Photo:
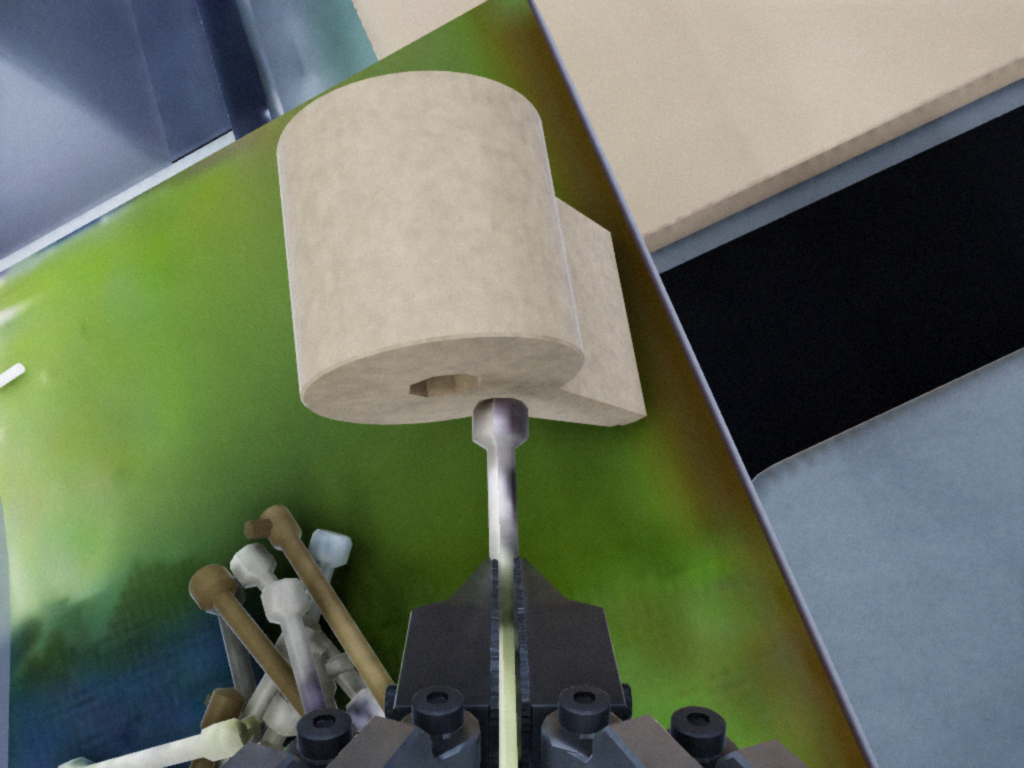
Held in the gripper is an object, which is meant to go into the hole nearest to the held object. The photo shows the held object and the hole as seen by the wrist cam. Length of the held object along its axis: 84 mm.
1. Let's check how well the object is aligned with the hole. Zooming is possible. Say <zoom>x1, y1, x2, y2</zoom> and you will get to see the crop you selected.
<zoom>300, 280, 620, 600</zoom>
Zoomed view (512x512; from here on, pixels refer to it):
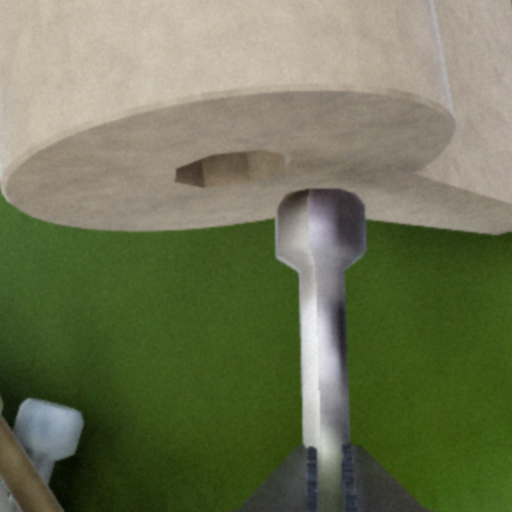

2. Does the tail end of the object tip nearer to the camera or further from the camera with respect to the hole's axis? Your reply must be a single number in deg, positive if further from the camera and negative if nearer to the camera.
0

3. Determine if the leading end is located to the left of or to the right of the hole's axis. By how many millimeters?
9.9 mm right

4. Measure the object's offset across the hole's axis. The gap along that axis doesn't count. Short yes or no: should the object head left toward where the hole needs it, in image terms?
Yes

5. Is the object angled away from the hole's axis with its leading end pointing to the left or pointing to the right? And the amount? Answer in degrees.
7° right

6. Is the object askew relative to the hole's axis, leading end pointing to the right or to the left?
Right

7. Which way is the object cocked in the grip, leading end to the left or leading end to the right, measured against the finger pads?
Left

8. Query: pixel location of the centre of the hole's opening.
x=232, y=169

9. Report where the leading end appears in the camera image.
x=319, y=197

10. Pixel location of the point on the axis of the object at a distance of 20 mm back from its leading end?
x=324, y=362

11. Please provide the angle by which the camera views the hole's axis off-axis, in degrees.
74

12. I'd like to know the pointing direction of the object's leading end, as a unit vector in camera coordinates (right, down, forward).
[-0.03, -0.96, 0.27]

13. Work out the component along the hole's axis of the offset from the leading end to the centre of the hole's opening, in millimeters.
5.6

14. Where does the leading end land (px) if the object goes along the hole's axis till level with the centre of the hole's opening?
x=312, y=153
